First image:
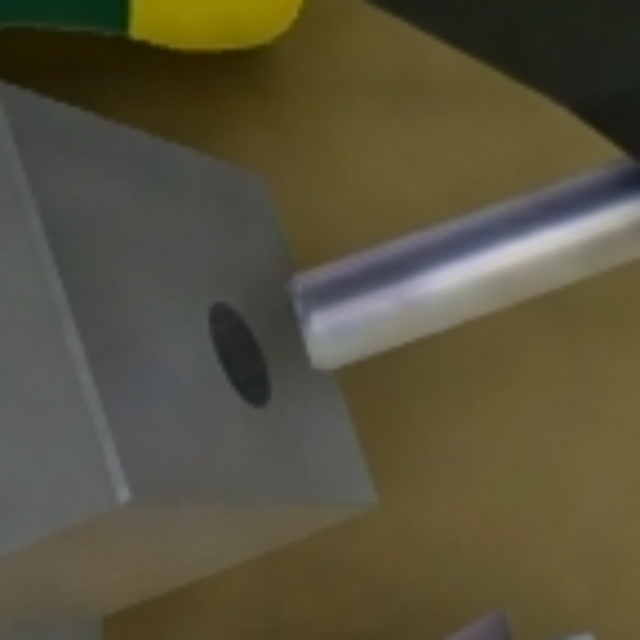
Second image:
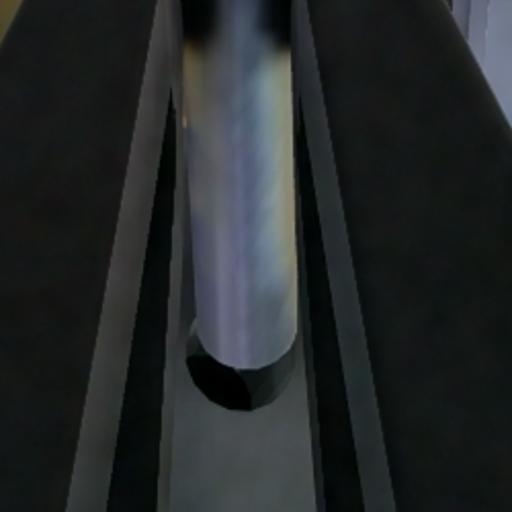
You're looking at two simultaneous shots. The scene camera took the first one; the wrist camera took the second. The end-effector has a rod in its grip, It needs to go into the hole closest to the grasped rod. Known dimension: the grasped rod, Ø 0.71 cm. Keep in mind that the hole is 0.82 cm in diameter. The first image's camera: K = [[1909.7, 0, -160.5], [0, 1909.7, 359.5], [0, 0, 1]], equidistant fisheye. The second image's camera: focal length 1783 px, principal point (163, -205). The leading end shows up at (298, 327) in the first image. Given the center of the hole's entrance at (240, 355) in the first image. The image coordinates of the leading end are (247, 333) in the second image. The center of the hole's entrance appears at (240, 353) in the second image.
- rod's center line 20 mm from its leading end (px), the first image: (557, 234)
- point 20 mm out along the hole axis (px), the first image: (486, 240)
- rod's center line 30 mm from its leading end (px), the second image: (238, 36)
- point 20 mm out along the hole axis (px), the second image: (291, 281)
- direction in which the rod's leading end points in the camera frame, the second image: [0.05, 0.79, 0.61]
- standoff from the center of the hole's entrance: 4.7 mm
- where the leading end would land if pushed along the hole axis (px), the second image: (236, 349)
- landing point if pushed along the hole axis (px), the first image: (241, 353)

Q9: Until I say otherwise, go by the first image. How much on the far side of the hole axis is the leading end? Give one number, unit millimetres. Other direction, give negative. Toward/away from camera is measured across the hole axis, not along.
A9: 0.4

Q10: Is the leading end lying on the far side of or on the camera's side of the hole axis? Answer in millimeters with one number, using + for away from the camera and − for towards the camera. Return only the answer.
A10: 0.4

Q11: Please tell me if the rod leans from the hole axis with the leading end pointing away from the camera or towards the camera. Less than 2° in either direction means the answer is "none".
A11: towards

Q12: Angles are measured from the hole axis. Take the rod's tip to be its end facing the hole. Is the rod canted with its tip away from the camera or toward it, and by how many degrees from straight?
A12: Tip toward the camera, 24°

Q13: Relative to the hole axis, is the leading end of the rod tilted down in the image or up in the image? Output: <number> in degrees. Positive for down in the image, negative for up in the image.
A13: -5

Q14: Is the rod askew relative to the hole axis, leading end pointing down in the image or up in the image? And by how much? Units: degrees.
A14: up, 5°
